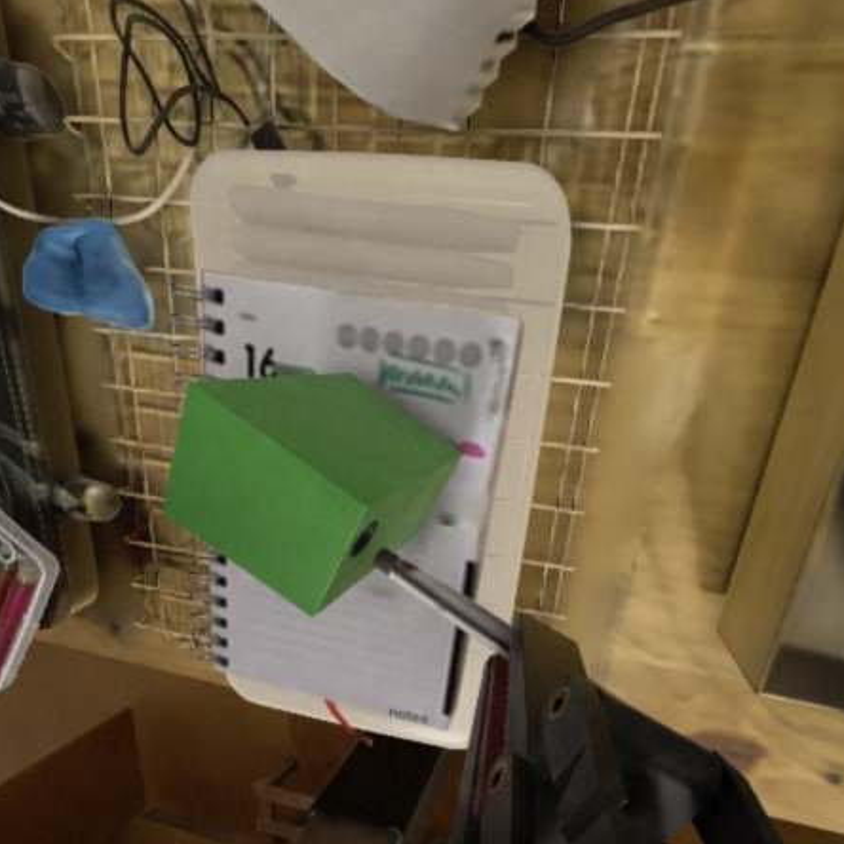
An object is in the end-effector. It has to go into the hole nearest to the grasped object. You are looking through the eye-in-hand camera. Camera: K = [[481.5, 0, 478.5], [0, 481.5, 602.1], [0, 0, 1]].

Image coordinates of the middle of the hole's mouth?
(364, 539)

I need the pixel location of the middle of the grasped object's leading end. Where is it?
(378, 555)

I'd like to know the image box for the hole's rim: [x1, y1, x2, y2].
[352, 523, 376, 555]

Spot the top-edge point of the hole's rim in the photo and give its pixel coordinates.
(375, 523)

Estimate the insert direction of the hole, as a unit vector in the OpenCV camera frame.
[-0.82, -0.58, -0.02]

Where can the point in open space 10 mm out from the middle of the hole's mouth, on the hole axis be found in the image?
(389, 557)

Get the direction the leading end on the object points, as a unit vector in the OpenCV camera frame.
[-0.83, -0.55, 0.00]

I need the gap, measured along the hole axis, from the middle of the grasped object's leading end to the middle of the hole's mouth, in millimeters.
5.5

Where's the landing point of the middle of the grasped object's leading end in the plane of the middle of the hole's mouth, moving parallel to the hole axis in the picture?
(364, 546)
